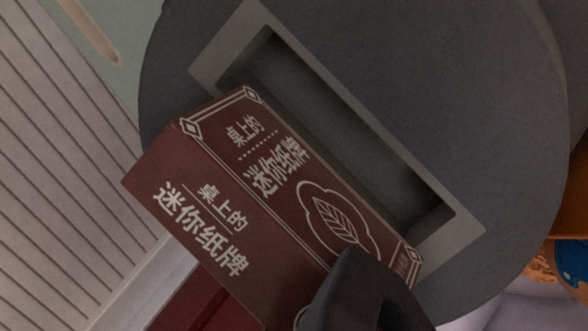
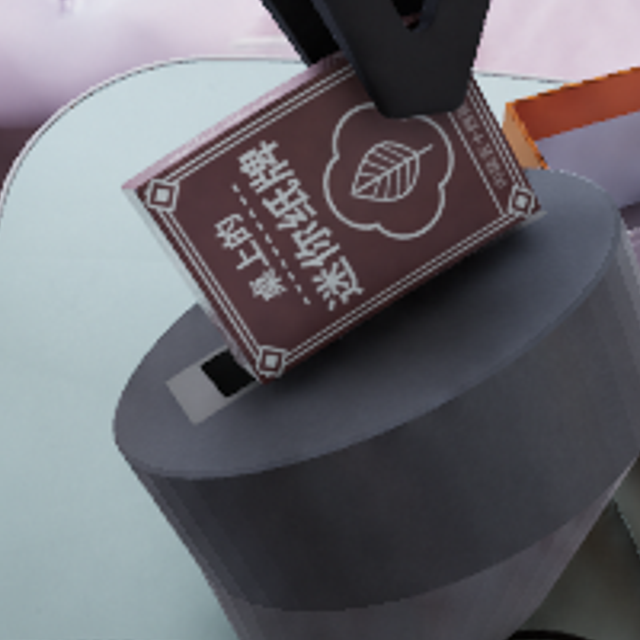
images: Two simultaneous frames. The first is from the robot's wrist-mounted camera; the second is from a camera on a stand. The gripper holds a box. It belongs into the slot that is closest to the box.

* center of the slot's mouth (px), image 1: (332, 147)
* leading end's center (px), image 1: (310, 194)
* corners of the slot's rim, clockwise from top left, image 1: (266, 22), (457, 214), (393, 264), (213, 84)
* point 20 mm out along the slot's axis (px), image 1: (307, 177)
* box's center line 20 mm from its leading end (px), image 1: (286, 223)
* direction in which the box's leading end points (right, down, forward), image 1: [0.30, -0.29, 0.91]
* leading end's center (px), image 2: (389, 285)
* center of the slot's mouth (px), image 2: (351, 296)
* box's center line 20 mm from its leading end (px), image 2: (335, 193)
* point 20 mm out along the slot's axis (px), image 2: (304, 209)
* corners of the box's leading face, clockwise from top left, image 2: (239, 365), (496, 200), (543, 209), (265, 387)
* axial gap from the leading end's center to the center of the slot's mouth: 2.8 mm
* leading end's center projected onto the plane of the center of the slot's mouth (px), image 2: (395, 298)
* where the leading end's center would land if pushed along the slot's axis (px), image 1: (314, 190)
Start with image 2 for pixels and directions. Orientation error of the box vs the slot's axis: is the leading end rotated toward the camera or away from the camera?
toward
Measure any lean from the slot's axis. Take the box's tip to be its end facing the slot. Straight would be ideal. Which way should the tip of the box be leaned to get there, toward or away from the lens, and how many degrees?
Away from the lens, 3.9°
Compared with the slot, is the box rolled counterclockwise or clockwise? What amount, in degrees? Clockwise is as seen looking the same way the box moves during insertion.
1.0 degrees counterclockwise
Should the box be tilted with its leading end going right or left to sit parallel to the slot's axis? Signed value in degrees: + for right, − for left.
-2.6
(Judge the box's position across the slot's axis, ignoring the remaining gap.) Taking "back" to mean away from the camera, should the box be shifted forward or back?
back
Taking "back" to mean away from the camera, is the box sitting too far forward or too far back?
too far forward
